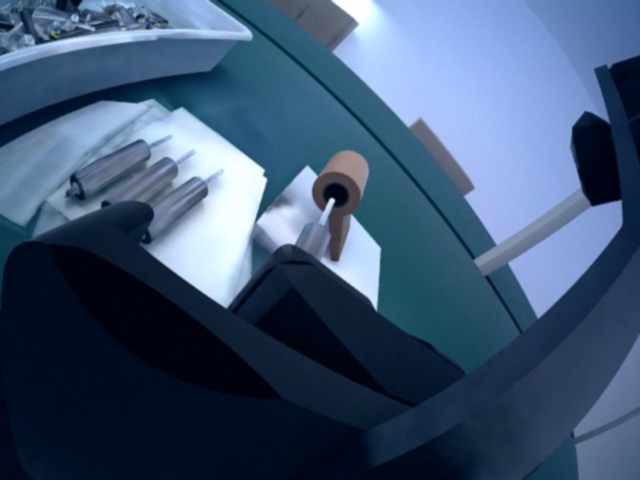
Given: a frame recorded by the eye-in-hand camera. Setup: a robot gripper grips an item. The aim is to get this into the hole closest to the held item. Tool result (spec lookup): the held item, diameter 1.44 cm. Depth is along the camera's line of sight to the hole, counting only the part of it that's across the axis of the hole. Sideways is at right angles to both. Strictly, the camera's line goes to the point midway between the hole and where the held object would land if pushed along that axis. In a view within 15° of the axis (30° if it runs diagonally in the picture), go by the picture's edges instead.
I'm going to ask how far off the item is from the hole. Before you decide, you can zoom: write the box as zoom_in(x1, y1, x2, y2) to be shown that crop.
zoom_in(240, 130, 390, 280)
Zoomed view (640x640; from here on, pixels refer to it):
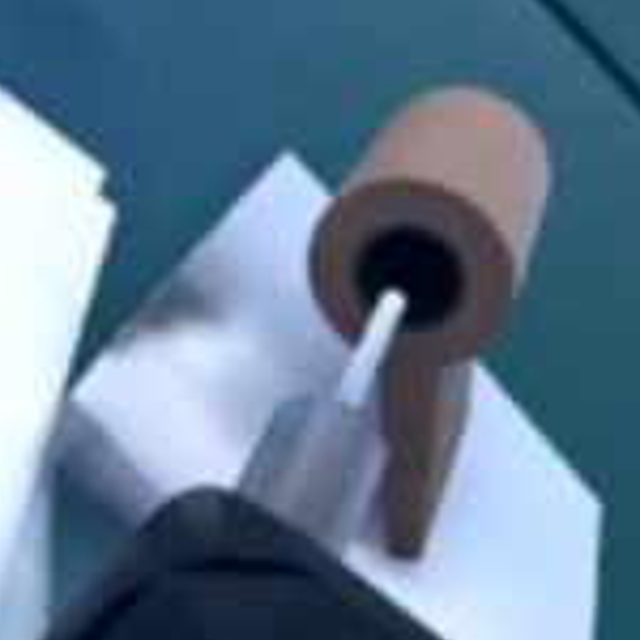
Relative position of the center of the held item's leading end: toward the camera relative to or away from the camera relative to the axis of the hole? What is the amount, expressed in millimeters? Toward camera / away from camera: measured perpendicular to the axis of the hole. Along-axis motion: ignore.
8 mm toward
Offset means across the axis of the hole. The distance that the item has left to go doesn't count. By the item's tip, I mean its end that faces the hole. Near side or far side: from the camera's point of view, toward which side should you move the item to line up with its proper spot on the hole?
Far side
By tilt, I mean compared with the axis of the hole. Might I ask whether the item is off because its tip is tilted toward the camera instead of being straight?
Yes
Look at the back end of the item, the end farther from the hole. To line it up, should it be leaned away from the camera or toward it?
Toward it
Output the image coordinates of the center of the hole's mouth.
[409, 278]
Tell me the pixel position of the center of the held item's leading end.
[395, 297]
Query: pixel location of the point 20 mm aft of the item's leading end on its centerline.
[347, 399]
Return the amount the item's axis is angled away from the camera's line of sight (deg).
44
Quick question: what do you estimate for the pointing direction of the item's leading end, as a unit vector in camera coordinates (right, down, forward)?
[0.32, -0.72, 0.61]
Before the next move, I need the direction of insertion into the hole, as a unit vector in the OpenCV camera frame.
[0.26, -0.56, 0.79]
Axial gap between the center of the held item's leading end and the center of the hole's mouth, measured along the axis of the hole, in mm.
21 mm
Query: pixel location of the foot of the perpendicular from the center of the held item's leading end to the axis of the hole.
[376, 344]
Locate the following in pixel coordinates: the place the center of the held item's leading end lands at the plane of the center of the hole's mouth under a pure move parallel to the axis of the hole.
[426, 235]
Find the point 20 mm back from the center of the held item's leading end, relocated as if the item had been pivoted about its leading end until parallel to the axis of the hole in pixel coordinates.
[358, 370]
